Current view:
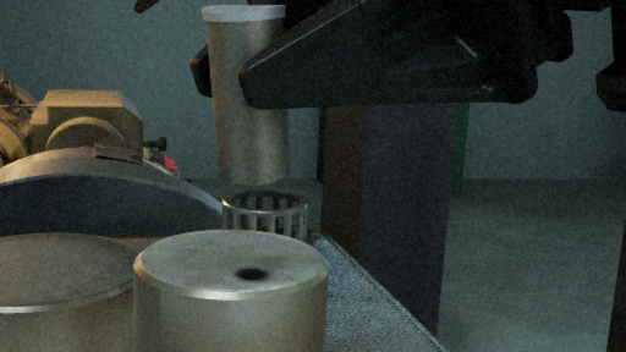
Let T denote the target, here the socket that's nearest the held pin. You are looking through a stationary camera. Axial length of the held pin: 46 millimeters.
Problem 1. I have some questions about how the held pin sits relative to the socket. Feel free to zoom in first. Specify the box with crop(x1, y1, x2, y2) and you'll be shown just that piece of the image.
crop(130, 0, 440, 310)
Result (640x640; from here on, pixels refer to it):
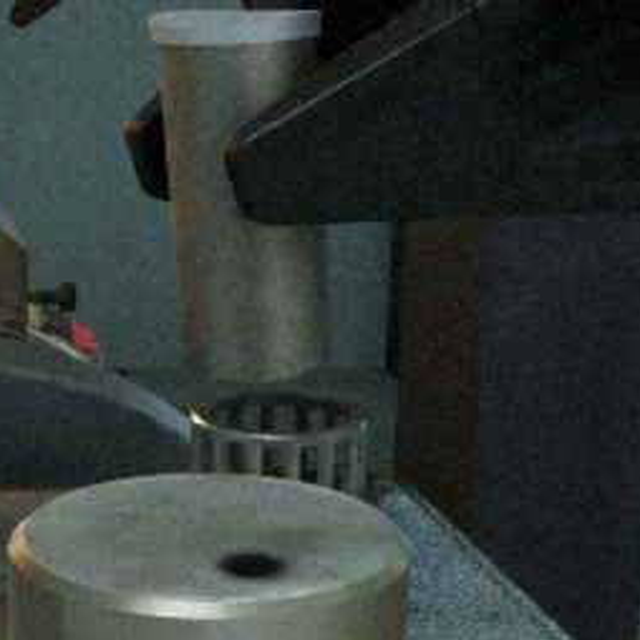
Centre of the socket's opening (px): [279, 413]
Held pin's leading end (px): [258, 361]
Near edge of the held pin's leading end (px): [257, 384]
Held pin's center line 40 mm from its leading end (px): [238, 60]
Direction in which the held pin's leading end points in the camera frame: [0.04, 0.95, 0.30]
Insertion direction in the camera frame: [-0.05, 0.98, 0.22]

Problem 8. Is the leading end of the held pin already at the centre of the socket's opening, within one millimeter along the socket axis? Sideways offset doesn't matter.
No
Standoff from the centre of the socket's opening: 8.7 mm
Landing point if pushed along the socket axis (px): [256, 424]
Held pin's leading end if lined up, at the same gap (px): [282, 352]

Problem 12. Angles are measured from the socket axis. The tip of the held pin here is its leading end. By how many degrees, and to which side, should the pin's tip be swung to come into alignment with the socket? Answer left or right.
5 degrees, left

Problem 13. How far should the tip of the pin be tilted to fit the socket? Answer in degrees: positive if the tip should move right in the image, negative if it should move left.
-5°

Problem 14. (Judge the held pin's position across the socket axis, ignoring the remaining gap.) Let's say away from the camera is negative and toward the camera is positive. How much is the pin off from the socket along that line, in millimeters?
+6.3 mm

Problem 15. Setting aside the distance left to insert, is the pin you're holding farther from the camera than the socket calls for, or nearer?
Nearer

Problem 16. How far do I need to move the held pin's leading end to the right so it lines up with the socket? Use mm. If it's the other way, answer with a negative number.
3.2

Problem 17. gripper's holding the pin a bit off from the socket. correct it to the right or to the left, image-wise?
to the right

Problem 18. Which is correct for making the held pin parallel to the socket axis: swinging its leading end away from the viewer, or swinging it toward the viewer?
Toward

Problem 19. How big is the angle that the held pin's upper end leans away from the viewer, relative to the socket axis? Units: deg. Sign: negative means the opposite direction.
-5
